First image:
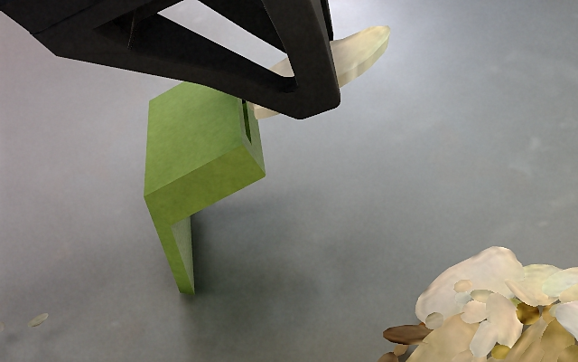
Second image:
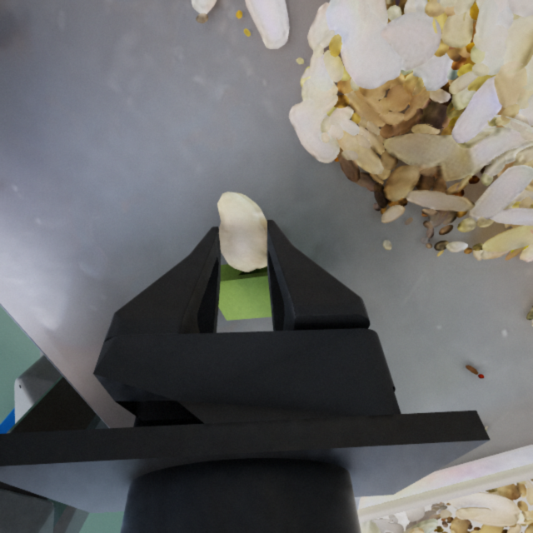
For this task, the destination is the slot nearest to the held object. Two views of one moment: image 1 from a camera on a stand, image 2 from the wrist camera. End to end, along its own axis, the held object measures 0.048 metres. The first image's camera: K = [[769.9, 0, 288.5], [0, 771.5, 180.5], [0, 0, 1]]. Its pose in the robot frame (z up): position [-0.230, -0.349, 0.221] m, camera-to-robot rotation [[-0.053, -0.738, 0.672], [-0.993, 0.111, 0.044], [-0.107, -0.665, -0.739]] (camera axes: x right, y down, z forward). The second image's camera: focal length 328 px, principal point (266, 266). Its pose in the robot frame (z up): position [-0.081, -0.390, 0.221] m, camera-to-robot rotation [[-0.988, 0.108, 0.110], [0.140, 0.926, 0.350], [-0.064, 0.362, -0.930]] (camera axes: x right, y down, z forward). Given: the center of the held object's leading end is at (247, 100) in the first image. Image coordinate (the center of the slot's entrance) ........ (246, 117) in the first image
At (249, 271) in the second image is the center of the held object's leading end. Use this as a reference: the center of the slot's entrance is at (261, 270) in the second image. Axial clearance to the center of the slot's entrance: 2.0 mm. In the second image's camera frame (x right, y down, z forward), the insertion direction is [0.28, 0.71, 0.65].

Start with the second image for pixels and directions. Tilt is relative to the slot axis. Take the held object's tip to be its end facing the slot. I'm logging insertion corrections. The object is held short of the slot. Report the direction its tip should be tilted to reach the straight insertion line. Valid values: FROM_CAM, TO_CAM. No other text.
TO_CAM
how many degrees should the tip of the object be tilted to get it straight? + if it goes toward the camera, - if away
+6°
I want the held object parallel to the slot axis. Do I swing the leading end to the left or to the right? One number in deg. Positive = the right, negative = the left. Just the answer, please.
10
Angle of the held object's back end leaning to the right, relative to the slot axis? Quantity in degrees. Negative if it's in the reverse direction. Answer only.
10
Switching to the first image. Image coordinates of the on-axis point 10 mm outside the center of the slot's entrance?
(274, 101)
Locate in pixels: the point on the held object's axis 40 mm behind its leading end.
(365, 48)
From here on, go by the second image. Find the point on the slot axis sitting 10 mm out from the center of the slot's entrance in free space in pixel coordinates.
(256, 256)
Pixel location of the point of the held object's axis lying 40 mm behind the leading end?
(237, 207)
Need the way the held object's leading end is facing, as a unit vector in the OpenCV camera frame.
[0.10, 0.70, 0.70]
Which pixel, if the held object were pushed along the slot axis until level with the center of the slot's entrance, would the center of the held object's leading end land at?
(251, 273)
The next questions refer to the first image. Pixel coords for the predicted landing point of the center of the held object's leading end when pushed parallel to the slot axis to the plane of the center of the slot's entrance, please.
(242, 103)
